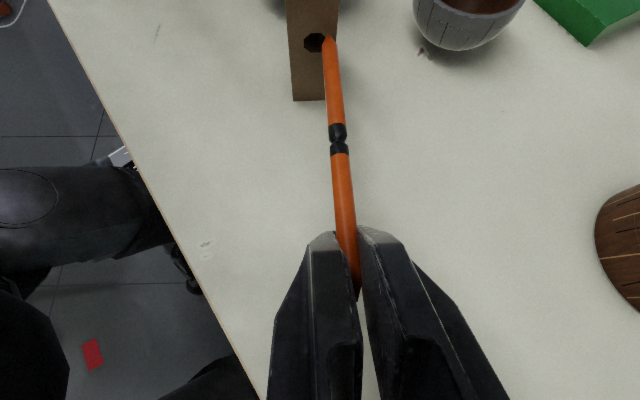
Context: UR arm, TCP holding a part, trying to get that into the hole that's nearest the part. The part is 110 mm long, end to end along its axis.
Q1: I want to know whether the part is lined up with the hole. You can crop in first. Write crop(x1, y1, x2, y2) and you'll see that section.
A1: crop(260, 0, 370, 110)
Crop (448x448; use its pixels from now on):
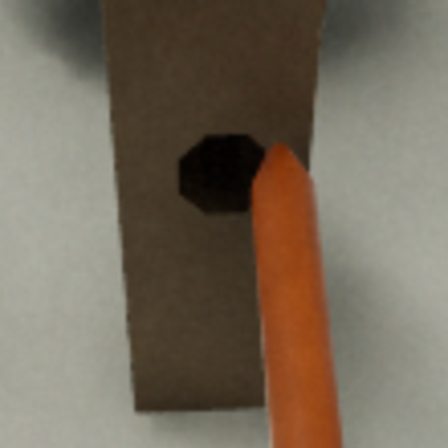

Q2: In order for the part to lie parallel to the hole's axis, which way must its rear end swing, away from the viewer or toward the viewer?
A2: away

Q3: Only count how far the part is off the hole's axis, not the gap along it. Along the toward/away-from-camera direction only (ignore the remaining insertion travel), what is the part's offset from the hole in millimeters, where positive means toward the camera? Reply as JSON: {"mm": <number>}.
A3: {"mm": 4.4}
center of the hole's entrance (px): (226, 175)
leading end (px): (279, 154)
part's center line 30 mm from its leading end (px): (299, 368)
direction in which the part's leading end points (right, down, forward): [-0.05, -0.90, 0.43]
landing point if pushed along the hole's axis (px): (277, 135)
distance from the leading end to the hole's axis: 7.4 mm
